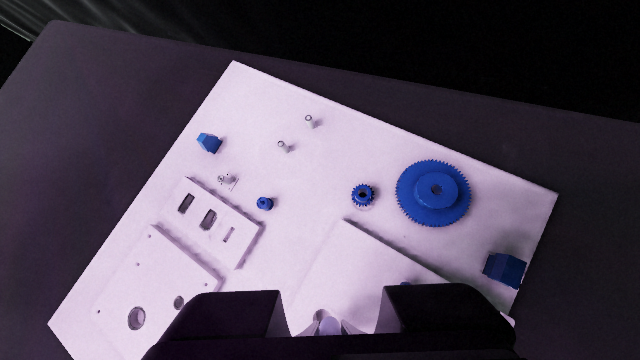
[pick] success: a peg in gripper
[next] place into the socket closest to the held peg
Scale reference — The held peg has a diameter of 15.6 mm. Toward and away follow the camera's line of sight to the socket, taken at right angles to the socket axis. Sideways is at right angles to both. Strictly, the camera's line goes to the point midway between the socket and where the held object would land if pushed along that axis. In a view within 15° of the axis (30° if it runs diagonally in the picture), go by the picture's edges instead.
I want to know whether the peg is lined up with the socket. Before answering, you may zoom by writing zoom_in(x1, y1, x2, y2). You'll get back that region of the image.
zoom_in(290, 260, 390, 360)
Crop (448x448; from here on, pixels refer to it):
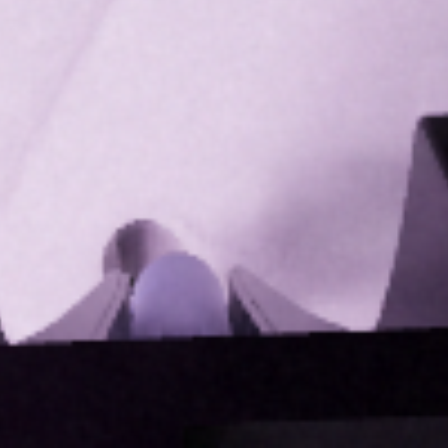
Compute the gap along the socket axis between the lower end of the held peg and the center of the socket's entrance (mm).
24.2
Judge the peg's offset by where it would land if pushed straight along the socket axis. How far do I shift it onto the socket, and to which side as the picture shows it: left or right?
7.3 mm to the left
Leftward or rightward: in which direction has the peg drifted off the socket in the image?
Rightward
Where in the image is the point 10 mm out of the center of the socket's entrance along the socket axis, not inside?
(136, 292)
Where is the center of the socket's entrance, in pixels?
(146, 270)
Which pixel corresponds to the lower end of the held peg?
(178, 307)
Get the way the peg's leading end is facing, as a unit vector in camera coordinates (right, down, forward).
[0.03, 0.38, 0.92]
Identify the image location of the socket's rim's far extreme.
(128, 316)
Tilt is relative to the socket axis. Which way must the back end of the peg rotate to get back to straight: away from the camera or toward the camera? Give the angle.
Away from the camera, 11°
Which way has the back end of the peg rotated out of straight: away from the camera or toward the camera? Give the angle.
Toward the camera, 11°
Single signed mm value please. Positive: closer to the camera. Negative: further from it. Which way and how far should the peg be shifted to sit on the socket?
-7.2
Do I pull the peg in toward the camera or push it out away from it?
Push it out away from the camera, 7.2 mm.
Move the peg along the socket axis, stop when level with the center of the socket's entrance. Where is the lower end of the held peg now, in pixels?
(196, 251)
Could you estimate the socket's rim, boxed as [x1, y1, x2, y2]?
[102, 219, 190, 321]
